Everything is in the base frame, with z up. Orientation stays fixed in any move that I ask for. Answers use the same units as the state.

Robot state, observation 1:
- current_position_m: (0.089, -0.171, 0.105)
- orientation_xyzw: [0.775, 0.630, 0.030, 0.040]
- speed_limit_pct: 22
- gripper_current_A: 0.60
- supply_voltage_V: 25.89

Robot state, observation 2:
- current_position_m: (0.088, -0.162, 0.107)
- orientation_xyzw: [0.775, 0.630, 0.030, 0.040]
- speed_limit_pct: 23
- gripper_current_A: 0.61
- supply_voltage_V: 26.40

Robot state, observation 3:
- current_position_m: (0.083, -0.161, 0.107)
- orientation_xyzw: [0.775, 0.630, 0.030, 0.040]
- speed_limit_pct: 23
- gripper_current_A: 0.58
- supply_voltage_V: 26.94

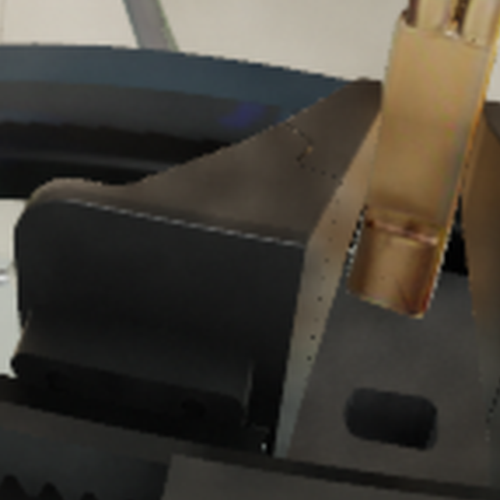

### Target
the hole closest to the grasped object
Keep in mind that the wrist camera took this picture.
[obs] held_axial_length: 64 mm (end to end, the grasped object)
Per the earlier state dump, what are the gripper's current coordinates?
(0.083, -0.161, 0.107)
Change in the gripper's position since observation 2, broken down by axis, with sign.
(-0.005, 0.001, 0.000)
